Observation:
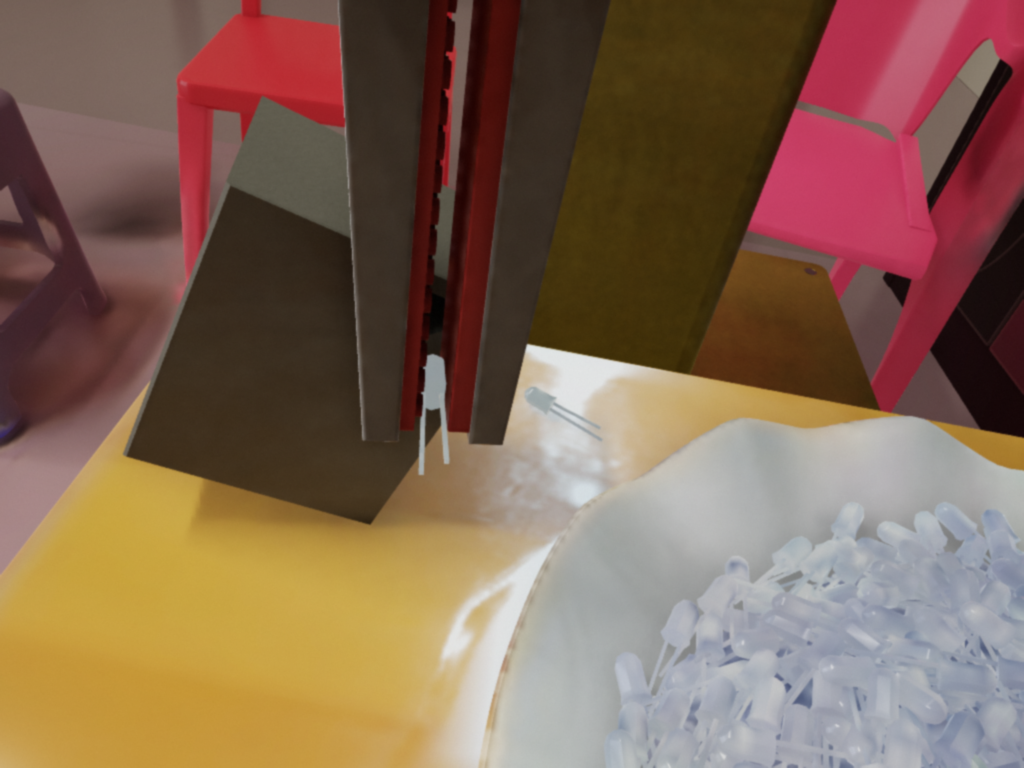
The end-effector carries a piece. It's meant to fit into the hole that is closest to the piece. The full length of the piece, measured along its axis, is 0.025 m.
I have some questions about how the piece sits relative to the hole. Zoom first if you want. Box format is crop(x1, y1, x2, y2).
crop(240, 180, 620, 560)
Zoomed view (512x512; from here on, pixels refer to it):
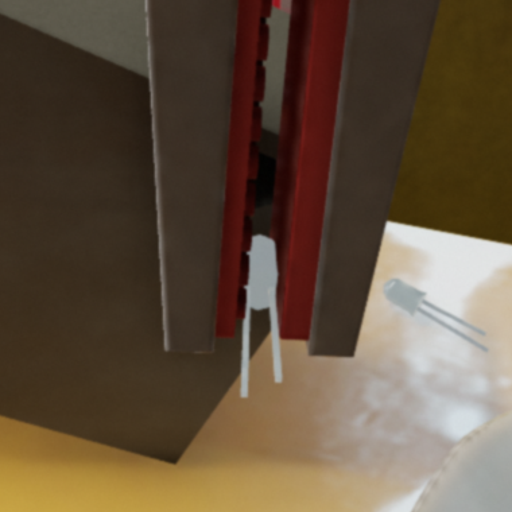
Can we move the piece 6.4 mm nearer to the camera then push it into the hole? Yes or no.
No. That move goes the wrong way. Tilt the piece's back end 6 degrees further from the camera, pivoting on its leading end. Move the piece 6.4 mm further from the camera. Then guide it straight in.
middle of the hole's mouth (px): x=255, y=181
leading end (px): x=259, y=244
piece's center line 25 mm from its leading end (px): x=260, y=392
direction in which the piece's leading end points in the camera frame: [-0.09, -0.58, 0.81]
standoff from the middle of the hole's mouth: 21.1 mm
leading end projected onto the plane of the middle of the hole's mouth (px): x=257, y=141
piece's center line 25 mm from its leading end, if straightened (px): x=262, y=410
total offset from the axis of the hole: 6.4 mm
